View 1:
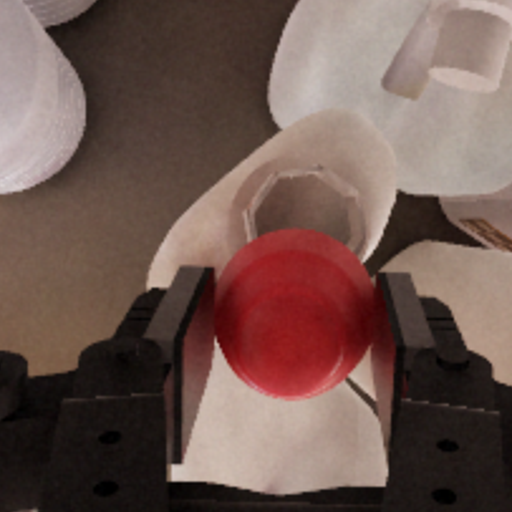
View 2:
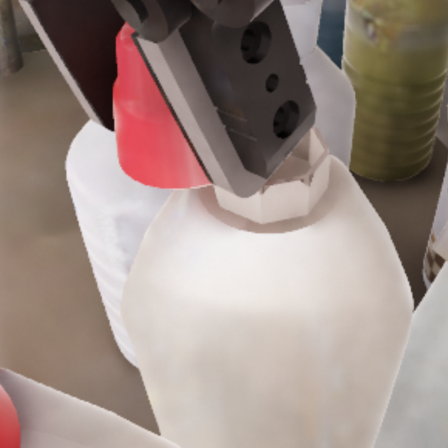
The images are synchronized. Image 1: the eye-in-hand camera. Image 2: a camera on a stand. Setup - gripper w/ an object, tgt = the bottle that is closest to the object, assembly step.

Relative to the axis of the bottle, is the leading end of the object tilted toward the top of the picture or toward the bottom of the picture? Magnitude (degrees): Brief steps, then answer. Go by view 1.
Leading end at [294, 310]
20 mm back along its center line: [291, 331]
If it were straight, that would be at [310, 324]
The difference has a component of 6.4 px toward the bottom of the picture
At about 5.44 px/mm, that's 6.4 / 5.44 = 1.2 mm
Its back end leans asin(1.2 / 20) = 3° that way, so its leading end points toward the top of the picture
Answer: Up, 3°

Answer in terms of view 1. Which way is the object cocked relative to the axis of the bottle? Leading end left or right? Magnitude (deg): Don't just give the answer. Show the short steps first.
Leading end at [294, 310]
20 mm back along its center line: [291, 331]
If it were straight, that would be at [310, 324]
The difference has a component of 18.6 px left
At about 5.29 px/mm, that's 18.6 / 5.29 = 3.5 mm
Its back end leans asin(3.5 / 20) = 10° that way, so its leading end points right
Answer: Right, 10°

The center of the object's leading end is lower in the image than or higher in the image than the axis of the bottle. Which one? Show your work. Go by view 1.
Leading end at [294, 310], bottle at [308, 225]
Gap along the axis ≈ 10.0 mm
Pushed straight on, it lands at [288, 304]
Its miss has a component of 78.7 px toward the bottom of the picture
Scale that way ≈ 4.45 px/mm
Offset = 78.7 / 4.45 = 17.7 mm
Answer: Lower

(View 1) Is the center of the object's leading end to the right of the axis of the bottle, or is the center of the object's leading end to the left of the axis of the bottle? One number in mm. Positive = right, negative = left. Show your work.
Leading end at [294, 310], bottle at [308, 225]
Gap along the axis ≈ 10.0 mm
Pushed straight on, it lands at [288, 304]
Its miss has a component of 20.3 px left
Scale that way ≈ 4.36 px/mm
Offset = 20.3 / 4.36 = 4.7 mm
Answer: -4.7
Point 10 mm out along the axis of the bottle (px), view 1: [316, 226]
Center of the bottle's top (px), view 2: [269, 145]
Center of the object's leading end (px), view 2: [198, 139]
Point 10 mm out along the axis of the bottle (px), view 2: [269, 110]
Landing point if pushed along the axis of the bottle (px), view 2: [201, 174]

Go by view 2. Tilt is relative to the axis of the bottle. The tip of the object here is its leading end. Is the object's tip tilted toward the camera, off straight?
Yes.
